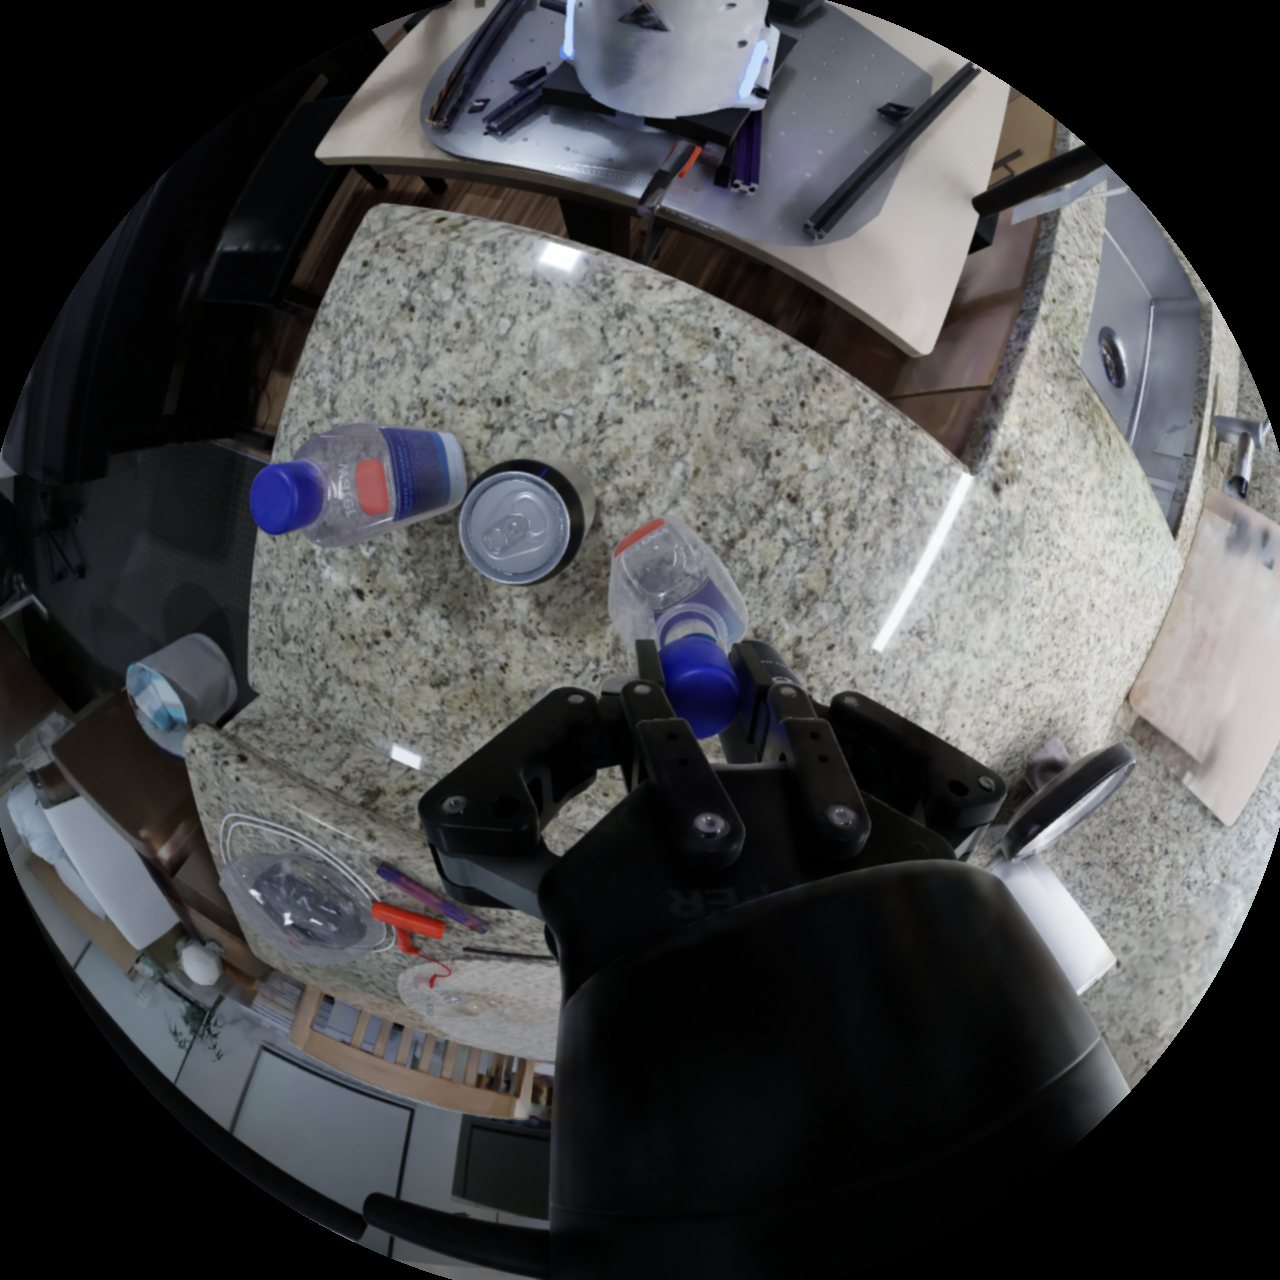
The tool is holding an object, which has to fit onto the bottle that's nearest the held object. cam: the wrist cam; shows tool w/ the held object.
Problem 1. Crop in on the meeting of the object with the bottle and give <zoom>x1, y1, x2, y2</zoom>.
<zoom>620, 610, 770, 760</zoom>
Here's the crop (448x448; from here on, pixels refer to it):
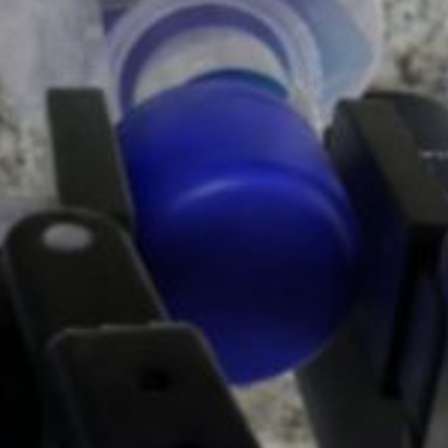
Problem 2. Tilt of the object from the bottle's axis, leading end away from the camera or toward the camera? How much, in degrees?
Toward, 2 deg
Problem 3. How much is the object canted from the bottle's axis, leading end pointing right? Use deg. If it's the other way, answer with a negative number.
-1
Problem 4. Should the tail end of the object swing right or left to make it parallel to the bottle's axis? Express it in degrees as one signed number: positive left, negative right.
1
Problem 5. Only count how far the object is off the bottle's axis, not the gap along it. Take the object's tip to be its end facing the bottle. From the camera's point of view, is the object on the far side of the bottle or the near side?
The far side
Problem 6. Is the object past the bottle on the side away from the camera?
Yes
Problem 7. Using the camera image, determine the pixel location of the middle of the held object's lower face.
(208, 189)
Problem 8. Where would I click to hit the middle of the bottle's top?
(227, 146)
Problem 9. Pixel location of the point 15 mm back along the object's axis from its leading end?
(228, 251)
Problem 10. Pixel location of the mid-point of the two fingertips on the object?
(206, 161)
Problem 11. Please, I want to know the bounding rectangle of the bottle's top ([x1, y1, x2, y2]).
[130, 55, 323, 233]
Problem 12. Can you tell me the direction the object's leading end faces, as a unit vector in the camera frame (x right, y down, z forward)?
[-0.06, -0.41, 0.91]
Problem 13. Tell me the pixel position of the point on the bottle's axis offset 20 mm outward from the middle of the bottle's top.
(253, 219)
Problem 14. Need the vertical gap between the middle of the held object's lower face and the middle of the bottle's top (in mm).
5.9 mm
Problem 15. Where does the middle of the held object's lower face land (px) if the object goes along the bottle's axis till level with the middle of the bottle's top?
(201, 169)
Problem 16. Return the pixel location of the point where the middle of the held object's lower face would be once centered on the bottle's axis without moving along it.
(234, 166)
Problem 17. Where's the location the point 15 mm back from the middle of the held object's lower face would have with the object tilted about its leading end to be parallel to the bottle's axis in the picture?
(225, 247)
